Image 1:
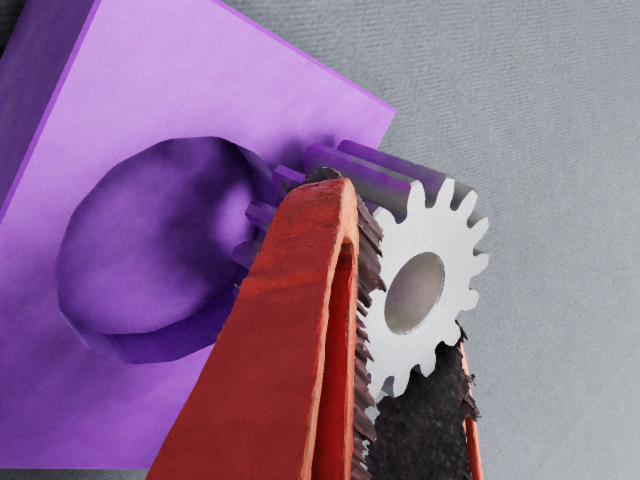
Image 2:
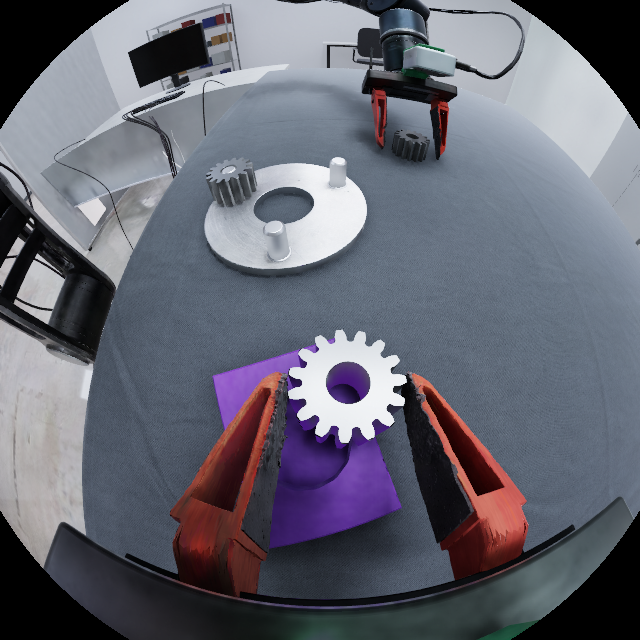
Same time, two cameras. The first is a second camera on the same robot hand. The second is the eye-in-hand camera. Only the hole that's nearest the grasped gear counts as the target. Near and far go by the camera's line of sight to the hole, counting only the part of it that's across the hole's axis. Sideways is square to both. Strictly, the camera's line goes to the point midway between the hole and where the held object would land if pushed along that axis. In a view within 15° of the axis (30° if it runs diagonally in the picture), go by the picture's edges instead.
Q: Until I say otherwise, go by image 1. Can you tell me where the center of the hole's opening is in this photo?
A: (182, 256)
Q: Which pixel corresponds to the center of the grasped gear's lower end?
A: (318, 244)
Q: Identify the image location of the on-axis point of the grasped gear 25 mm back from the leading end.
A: (412, 292)
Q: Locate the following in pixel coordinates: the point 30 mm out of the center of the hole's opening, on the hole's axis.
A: (271, 342)
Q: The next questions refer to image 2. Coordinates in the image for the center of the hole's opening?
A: (300, 442)
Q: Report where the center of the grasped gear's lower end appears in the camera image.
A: (342, 400)
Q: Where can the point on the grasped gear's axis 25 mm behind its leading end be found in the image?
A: (348, 382)
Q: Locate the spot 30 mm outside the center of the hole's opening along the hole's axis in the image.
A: (292, 445)
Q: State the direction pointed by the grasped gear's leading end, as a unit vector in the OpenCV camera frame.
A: [0.01, 0.53, 0.85]
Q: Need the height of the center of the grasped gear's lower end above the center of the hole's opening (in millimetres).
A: 5.9 mm
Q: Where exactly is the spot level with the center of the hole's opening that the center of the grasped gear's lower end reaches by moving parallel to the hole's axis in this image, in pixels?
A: (341, 401)
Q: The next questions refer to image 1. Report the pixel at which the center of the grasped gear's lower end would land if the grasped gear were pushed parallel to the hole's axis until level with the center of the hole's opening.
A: (301, 231)
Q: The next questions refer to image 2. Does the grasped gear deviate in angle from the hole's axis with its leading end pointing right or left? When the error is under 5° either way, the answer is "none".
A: none
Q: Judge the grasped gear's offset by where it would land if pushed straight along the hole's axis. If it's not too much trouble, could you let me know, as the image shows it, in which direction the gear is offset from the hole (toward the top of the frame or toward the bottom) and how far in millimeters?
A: Toward the top of the frame, 18.7 mm
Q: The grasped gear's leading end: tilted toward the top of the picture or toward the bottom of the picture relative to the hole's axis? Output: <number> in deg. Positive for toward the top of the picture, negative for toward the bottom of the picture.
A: -7
